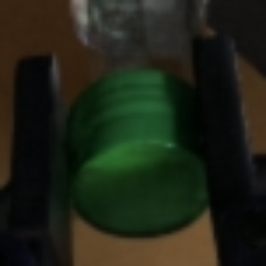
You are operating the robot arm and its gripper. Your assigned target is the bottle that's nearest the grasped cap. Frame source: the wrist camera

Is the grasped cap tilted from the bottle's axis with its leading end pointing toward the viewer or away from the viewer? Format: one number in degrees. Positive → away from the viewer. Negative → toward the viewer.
17
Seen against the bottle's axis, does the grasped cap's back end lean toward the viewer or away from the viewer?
Toward
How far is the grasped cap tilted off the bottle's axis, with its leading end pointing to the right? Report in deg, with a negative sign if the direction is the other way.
3
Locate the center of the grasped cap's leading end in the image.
(138, 120)
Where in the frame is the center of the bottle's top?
(151, 84)
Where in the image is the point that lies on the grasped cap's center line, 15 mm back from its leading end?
(142, 183)
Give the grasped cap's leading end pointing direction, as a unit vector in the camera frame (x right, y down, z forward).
[-0.10, -0.72, 0.68]
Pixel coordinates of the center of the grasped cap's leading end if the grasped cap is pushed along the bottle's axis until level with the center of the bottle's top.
(134, 86)
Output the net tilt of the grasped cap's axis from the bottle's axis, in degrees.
17°
